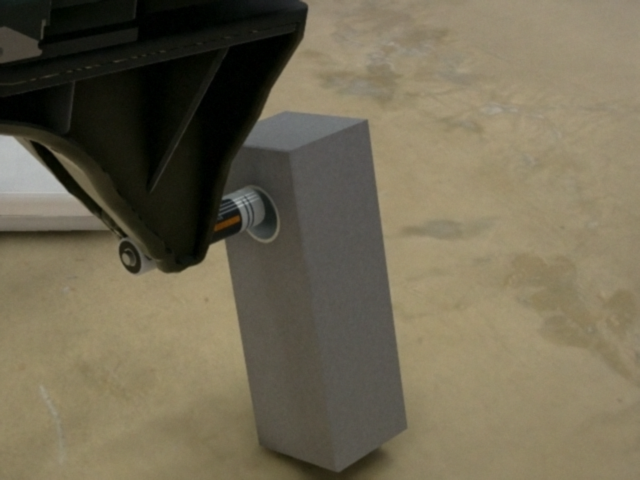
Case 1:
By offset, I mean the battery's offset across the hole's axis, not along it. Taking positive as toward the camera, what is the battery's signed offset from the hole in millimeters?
+1.0 mm
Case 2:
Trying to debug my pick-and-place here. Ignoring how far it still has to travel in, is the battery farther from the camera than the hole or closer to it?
Closer
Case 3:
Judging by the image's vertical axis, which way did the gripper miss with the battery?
Up
